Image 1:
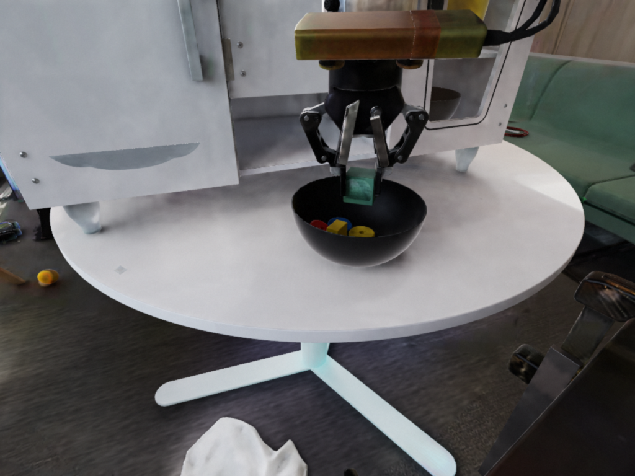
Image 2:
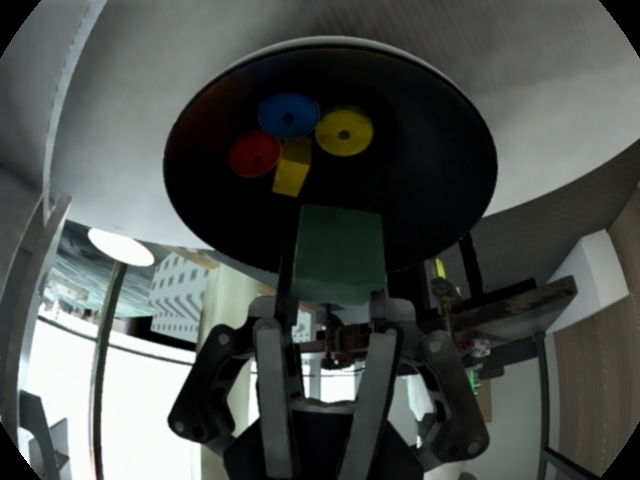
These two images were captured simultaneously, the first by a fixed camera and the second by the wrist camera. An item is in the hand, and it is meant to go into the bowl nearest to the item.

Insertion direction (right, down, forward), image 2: [0.02, -0.87, 0.50]
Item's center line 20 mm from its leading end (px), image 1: (361, 184)
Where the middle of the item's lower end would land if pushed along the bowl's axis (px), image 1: (360, 201)
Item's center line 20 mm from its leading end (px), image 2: (335, 261)
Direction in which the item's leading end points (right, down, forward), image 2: [0.06, -0.86, 0.50]
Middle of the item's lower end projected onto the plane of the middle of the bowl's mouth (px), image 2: (336, 219)
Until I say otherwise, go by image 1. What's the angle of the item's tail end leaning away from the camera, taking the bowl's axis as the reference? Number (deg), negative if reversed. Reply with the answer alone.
0
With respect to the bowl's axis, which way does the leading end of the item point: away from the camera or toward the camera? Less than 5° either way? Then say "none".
none
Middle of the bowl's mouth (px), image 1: (358, 201)
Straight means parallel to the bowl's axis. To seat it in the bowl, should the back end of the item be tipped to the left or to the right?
right
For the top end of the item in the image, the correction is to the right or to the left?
right
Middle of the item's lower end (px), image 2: (336, 225)
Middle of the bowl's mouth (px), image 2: (330, 219)
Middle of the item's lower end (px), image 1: (360, 198)
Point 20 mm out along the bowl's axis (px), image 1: (359, 186)
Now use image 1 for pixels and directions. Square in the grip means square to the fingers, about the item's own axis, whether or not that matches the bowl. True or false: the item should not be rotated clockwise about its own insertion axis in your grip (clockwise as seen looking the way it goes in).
True
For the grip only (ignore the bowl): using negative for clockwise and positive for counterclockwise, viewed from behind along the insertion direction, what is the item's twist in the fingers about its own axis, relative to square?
-14°
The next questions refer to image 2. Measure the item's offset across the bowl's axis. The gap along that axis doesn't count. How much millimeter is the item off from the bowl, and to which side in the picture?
2.8 mm to the right
